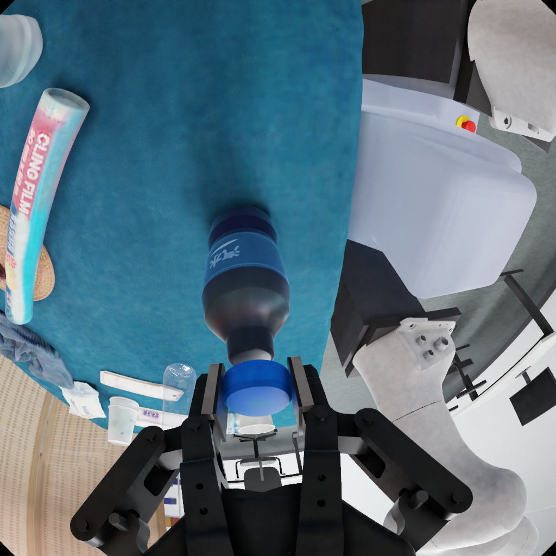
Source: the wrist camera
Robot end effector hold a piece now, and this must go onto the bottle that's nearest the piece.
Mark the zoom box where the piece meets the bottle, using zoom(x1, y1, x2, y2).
zoom(200, 310, 310, 420)
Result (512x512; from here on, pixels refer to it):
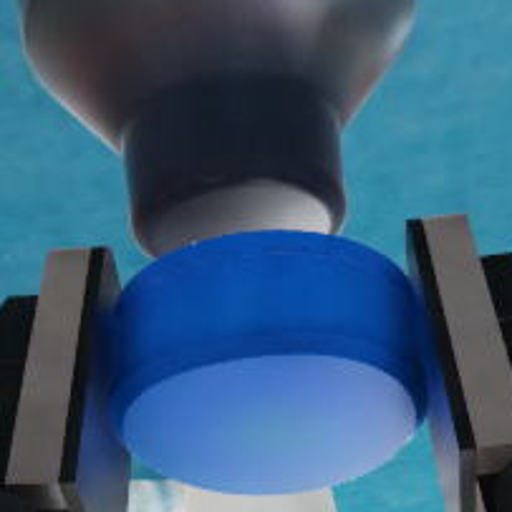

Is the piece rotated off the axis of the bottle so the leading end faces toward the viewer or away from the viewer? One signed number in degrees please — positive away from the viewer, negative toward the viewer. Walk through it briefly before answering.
Leading end at [265, 320]
10 mm back along its center line: [270, 393]
If it were straight, that would be at [275, 400]
The difference has a component of 6.5 px toward the viewer
At about 3.38 px/mm, that's 6.5 / 3.38 = 1.9 mm
Its rear end leans asin(1.9 / 10) = 11° that way, so its leading end points away from the viewer
Answer: +11

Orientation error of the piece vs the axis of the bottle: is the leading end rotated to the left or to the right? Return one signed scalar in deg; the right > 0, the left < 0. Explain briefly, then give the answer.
Leading end at [265, 320]
10 mm back along its center line: [270, 393]
If it were straight, that would be at [275, 400]
The difference has a component of 3.2 px to the left
At about 9.24 px/mm, that's 3.2 / 9.24 = 0.3 mm
Its rear end leans asin(0.3 / 10) = 2° that way, so its leading end points to the right
Answer: +2

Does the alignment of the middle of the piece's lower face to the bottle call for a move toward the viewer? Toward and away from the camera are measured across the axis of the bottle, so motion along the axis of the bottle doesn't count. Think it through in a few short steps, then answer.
Leading end at [265, 320], bottle at [240, 233]
Gap along the axis ≈ 16.8 mm
Pushed straight on, it lands at [251, 197]
Its miss has a component of 34.8 px toward the viewer
Scale that way ≈ 4.08 px/mm
Offset = 34.8 / 4.08 = 8.5 mm
Answer: No

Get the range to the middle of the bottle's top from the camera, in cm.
15.7 cm
